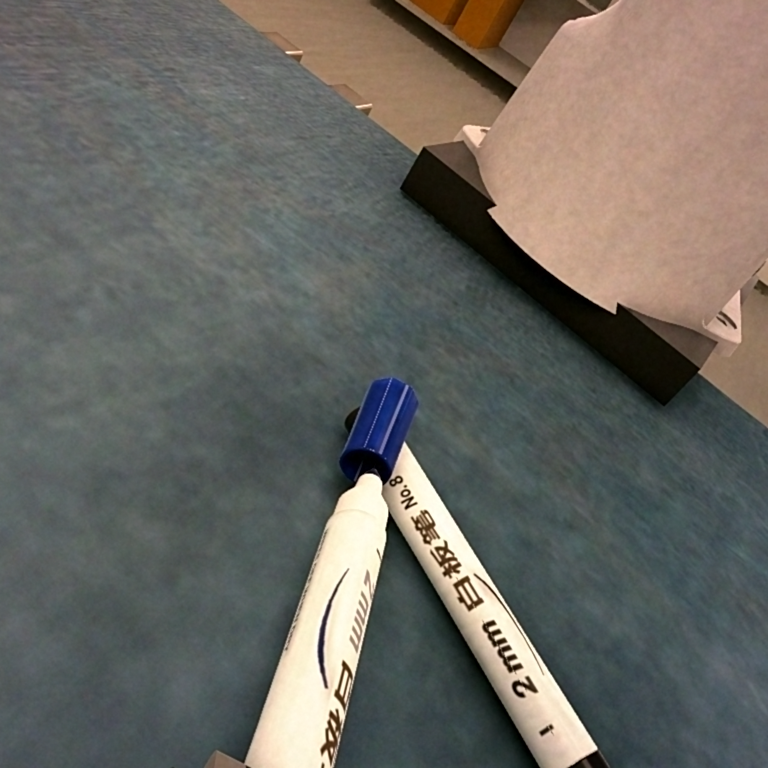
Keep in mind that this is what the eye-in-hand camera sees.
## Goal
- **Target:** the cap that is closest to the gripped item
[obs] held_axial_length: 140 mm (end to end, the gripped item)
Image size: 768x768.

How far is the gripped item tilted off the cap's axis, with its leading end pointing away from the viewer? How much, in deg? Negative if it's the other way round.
11.5

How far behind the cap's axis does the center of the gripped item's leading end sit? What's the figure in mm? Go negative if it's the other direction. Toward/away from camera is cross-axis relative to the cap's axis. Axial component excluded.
-2.9

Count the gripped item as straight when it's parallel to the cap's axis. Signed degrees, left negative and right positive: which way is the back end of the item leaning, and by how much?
+2.7°

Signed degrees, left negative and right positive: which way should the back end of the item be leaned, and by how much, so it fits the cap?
-2.7°
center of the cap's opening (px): (365, 468)
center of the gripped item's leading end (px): (373, 471)
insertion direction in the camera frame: [0.25, -0.61, 0.75]
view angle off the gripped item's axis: 35.7°
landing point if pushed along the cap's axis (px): (376, 464)
